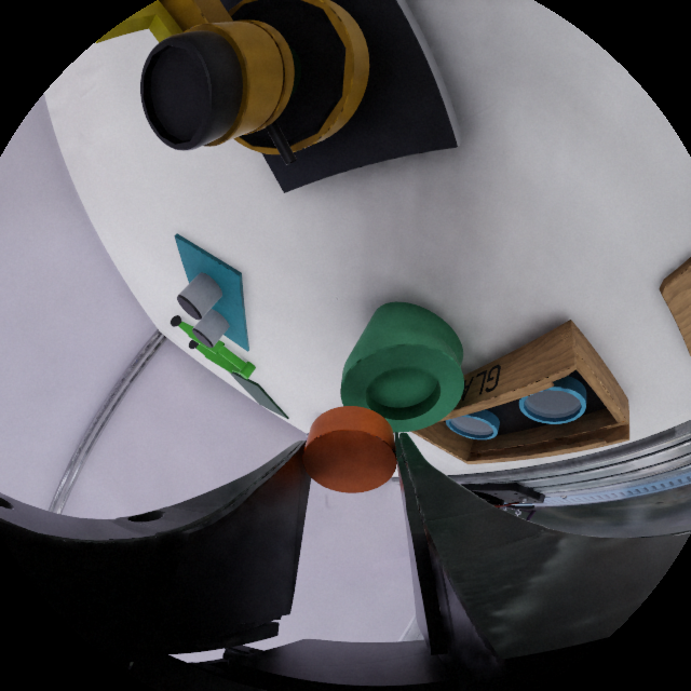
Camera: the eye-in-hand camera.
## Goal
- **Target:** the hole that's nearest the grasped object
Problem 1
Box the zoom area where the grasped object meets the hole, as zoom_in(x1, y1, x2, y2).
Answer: zoom_in(220, 260, 530, 570)
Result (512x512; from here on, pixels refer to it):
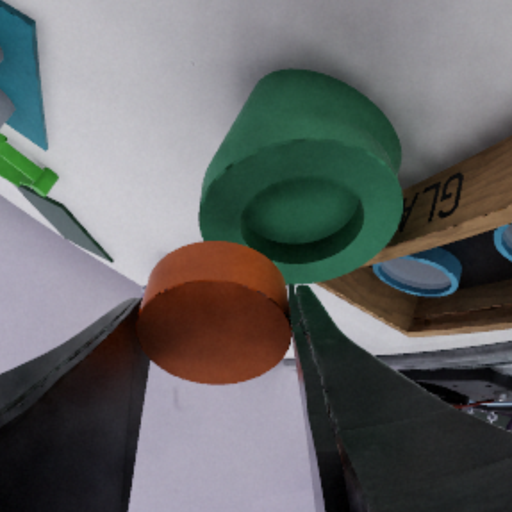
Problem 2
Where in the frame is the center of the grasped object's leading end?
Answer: (216, 297)
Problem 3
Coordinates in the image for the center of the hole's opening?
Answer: (302, 224)
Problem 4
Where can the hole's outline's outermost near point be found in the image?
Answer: (304, 176)
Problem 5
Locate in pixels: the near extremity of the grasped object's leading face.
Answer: (210, 240)
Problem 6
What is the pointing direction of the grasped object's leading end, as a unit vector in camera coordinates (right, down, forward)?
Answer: [0.07, -0.37, 0.93]
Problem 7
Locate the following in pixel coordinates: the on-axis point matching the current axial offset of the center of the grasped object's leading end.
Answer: (311, 300)
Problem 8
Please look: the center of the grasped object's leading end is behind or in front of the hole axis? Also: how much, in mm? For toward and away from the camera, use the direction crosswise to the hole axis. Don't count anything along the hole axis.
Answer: 3 mm in front
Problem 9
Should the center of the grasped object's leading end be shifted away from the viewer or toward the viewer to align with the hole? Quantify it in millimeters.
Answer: 3 mm away
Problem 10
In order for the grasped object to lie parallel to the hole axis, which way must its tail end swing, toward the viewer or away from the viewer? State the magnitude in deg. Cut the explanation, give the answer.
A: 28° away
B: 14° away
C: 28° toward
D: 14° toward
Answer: B
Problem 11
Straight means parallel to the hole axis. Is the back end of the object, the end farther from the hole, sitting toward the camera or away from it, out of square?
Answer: Toward the camera
